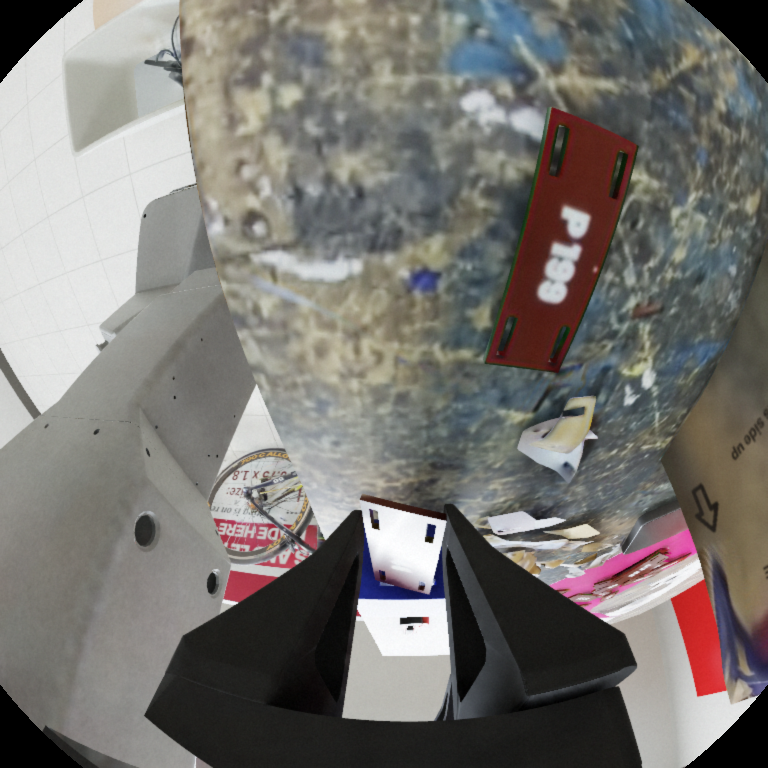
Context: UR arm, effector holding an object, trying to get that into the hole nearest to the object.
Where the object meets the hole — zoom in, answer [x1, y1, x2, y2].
[340, 490, 490, 640]
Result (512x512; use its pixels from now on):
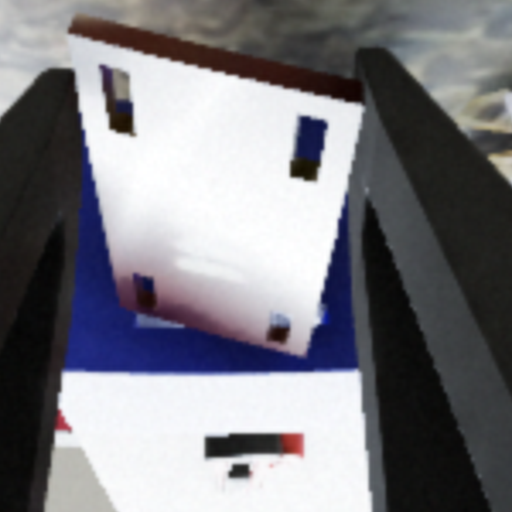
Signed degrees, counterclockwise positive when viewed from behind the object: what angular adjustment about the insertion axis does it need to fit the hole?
+17
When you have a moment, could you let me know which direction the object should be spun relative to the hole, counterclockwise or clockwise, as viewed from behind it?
Counterclockwise
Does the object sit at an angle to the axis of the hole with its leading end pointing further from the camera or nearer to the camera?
nearer
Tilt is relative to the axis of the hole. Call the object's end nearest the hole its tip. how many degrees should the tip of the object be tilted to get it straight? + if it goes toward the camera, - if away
-3°
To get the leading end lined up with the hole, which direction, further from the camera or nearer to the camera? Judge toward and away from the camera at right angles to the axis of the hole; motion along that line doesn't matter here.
further
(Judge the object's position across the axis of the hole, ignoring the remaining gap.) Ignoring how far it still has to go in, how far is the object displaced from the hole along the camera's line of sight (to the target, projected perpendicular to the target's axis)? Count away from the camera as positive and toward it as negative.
-2 mm
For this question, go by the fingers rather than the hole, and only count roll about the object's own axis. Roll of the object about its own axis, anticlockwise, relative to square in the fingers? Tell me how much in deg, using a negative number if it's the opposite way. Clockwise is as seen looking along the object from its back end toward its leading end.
-16
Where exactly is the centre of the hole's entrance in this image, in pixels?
(232, 316)
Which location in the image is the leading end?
(214, 325)
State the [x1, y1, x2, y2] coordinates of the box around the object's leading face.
[120, 293, 309, 356]
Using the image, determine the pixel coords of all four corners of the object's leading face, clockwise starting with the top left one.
(126, 293), (309, 341), (304, 356), (120, 307)
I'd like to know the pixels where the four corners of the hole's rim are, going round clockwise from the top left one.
(135, 306), (327, 304), (328, 324), (135, 326)
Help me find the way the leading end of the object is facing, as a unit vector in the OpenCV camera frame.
[0.04, 0.79, 0.61]
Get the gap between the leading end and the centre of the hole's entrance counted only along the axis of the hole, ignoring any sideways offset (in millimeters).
3 mm
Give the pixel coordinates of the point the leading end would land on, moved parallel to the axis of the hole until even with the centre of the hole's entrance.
(214, 330)
